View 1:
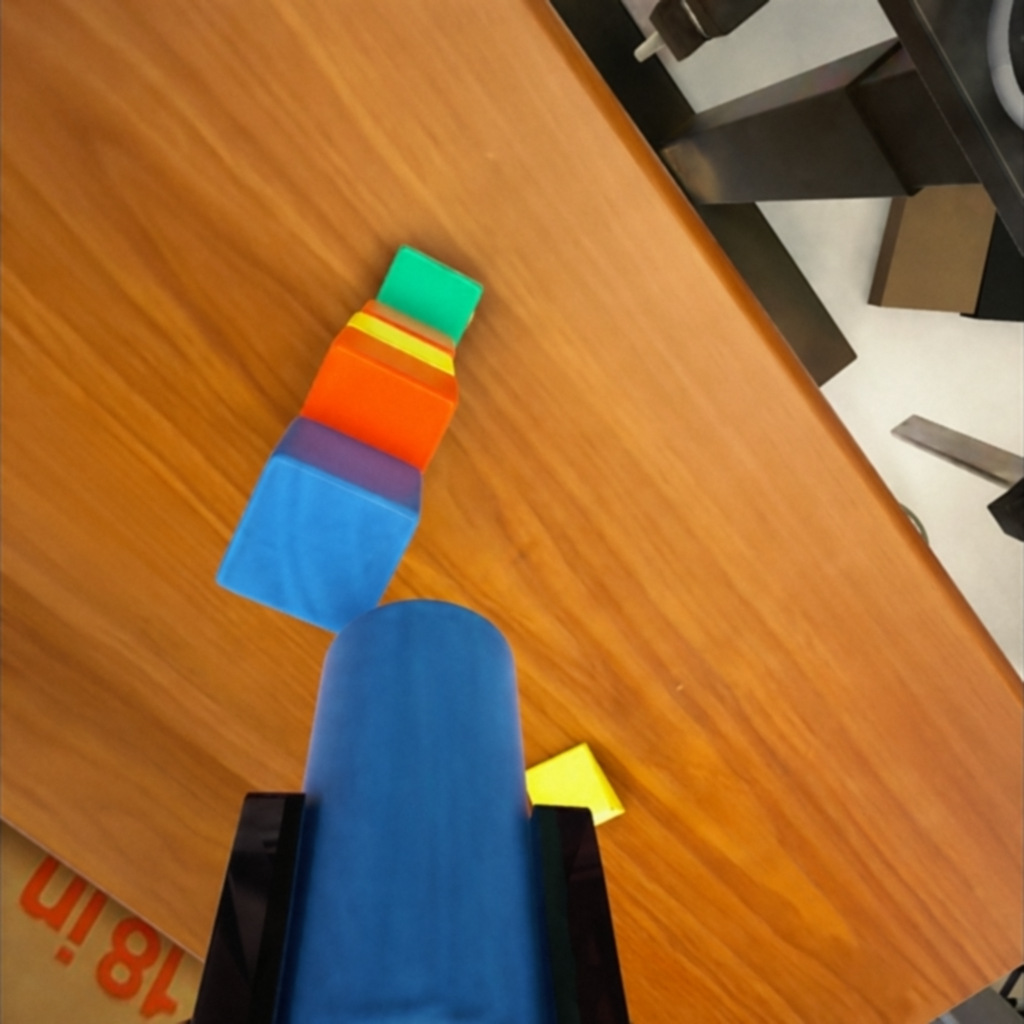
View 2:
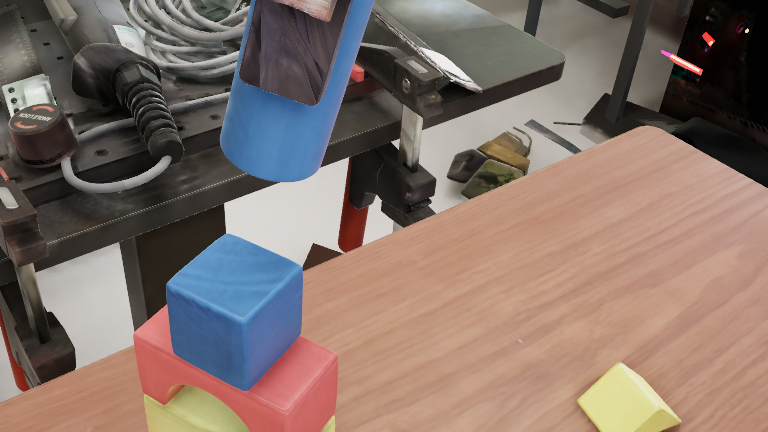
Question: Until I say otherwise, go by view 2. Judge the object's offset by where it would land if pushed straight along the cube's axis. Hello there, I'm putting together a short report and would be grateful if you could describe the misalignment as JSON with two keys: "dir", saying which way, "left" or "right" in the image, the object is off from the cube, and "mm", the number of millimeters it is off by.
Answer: {"dir": "right", "mm": 11.4}
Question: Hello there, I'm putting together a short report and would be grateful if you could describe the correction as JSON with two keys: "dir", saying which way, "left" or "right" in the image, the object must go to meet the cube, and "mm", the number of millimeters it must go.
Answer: {"dir": "left", "mm": 11.4}
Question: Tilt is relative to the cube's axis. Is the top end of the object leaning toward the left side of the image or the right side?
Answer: Right side
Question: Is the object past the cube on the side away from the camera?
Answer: Yes
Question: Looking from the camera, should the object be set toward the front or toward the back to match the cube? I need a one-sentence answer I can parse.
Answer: It should be set toward the front.
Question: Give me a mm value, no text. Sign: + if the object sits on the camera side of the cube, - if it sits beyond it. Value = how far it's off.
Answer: -17.7
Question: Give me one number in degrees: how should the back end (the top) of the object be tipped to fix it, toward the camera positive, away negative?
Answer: -3°
